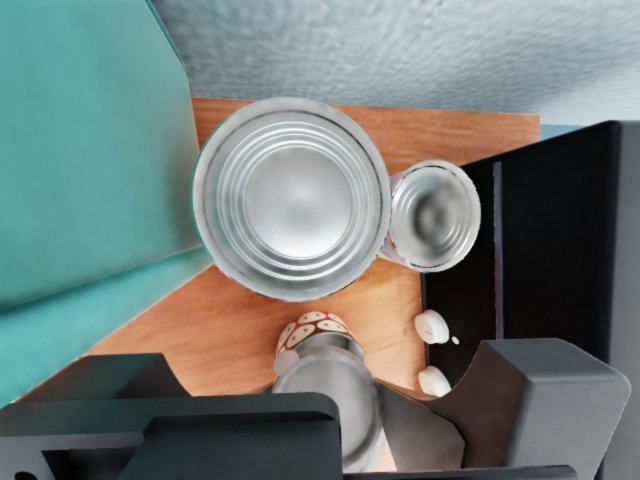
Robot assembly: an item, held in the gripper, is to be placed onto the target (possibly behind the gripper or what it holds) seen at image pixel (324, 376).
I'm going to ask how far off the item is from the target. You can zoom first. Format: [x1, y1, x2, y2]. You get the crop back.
[200, 270, 410, 480]
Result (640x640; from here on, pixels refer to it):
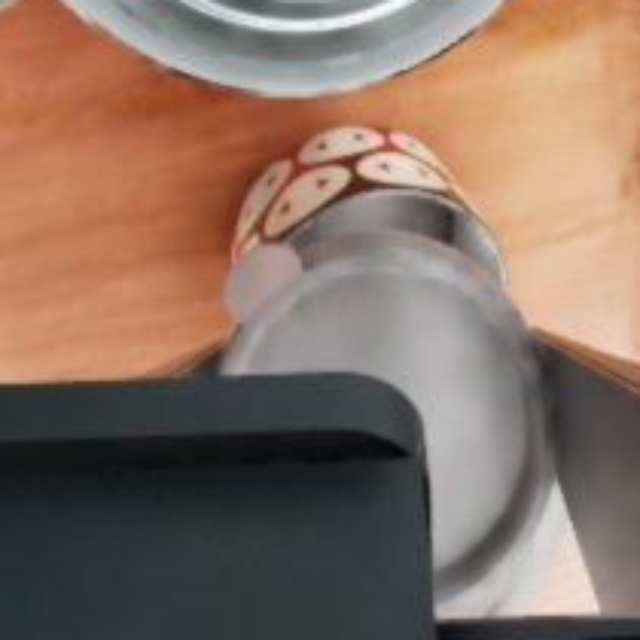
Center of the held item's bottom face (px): (380, 399)
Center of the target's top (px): (380, 324)
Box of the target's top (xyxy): [233, 187, 511, 458]
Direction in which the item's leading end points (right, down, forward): [0.01, 0.09, 1.00]
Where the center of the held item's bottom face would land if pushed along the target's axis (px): (367, 356)
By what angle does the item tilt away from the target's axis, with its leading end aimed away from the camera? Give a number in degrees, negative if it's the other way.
13.9
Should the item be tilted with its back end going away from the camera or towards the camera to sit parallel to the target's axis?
Away
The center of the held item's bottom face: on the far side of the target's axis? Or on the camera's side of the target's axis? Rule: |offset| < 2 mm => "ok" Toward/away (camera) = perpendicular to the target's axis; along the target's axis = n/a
Far side
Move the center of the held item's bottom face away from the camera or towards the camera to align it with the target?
Towards
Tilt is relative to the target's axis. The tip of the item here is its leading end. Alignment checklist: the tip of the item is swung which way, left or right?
right
